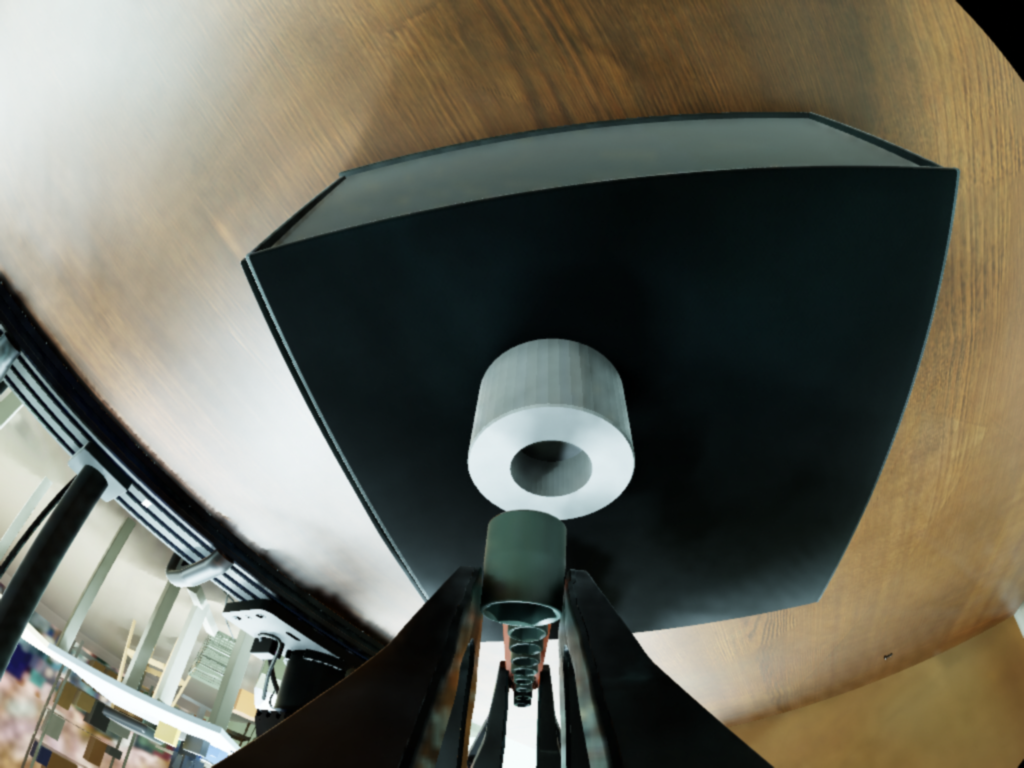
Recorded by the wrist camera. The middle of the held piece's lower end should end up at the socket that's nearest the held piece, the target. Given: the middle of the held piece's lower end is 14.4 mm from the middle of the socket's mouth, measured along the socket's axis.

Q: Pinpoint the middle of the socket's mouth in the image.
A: (551, 470)

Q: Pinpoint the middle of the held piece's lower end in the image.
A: (527, 527)

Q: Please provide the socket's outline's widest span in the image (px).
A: 82

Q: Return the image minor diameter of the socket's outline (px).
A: 56

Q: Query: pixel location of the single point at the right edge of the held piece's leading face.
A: (566, 528)

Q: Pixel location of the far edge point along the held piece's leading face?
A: (527, 544)

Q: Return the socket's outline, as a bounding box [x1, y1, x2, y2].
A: [510, 440, 592, 496]

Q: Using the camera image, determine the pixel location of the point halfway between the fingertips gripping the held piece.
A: (521, 597)

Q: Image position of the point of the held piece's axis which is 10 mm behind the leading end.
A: (524, 571)

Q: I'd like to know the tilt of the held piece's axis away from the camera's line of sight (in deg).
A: 62

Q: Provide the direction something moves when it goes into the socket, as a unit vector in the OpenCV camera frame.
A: [0.06, -0.60, 0.79]

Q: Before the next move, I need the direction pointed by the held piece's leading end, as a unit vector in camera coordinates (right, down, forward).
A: [0.08, -0.72, 0.69]

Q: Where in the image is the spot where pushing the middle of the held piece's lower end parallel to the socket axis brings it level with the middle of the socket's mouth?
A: (529, 476)

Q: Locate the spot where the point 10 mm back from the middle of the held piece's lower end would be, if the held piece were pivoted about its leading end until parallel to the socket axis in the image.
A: (525, 568)

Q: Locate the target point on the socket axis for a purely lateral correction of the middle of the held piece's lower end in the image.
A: (550, 521)

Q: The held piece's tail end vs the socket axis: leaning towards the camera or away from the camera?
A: away

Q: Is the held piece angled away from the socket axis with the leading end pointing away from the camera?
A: no

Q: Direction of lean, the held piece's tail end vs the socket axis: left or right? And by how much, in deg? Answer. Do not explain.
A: 1° left

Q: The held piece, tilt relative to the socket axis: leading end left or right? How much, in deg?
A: 1° right

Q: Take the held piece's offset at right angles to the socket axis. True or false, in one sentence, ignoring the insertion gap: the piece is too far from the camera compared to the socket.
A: True, it is too far from the camera.

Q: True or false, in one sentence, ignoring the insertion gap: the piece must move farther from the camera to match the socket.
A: False, it must not move farther from the camera.

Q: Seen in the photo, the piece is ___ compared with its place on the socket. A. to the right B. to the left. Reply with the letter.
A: B

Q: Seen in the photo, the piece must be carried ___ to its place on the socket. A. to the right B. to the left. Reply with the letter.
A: A

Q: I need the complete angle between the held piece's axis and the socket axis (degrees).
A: 9
